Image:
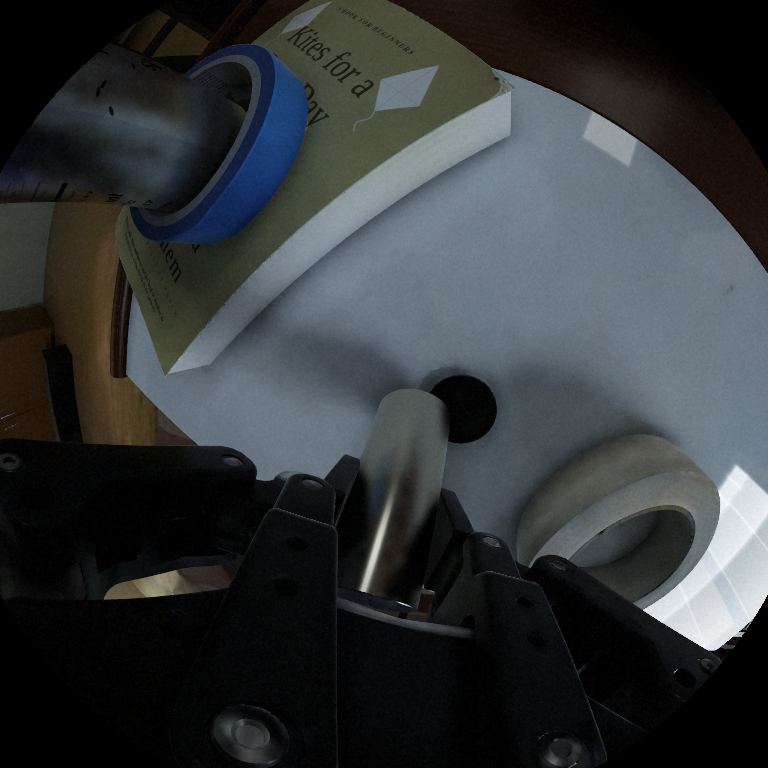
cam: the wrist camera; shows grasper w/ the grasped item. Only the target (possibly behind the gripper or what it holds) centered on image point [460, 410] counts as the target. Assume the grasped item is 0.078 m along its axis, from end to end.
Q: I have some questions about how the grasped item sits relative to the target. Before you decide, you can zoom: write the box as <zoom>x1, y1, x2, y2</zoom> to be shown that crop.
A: <zoom>240, 370, 560, 690</zoom>
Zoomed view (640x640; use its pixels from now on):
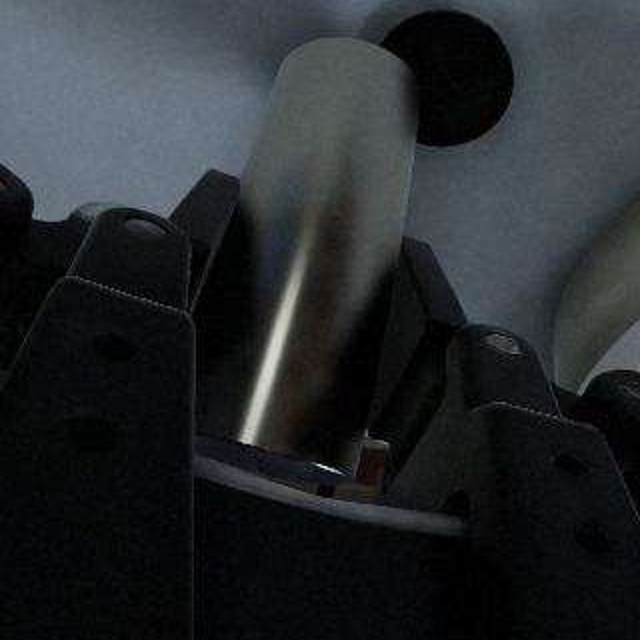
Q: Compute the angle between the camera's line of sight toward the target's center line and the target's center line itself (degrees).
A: 20.8 degrees
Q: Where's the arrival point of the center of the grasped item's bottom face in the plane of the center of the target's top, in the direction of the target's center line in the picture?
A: [355, 78]
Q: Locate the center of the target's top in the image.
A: [441, 81]
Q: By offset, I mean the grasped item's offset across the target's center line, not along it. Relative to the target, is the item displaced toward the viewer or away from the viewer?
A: Away from the viewer
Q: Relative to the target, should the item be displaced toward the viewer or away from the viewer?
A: Toward the viewer
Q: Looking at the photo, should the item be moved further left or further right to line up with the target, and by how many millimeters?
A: Further right, 19.0 mm
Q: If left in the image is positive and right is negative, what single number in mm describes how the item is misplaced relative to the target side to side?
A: +19.0 mm
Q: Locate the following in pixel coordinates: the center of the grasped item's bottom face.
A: [348, 92]
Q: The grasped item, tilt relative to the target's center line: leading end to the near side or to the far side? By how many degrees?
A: Near side, 23.8 degrees
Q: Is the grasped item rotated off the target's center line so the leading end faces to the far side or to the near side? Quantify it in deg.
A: Near side, 23.8 degrees
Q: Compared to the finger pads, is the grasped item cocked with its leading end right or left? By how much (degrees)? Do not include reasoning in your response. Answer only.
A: Left, 1.3 degrees
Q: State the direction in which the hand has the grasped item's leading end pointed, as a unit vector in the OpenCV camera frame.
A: [0.24, -0.64, 0.73]
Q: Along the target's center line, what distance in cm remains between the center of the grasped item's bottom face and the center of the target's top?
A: 0.88 cm
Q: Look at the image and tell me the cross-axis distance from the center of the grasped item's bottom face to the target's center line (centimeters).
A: 1.97 cm
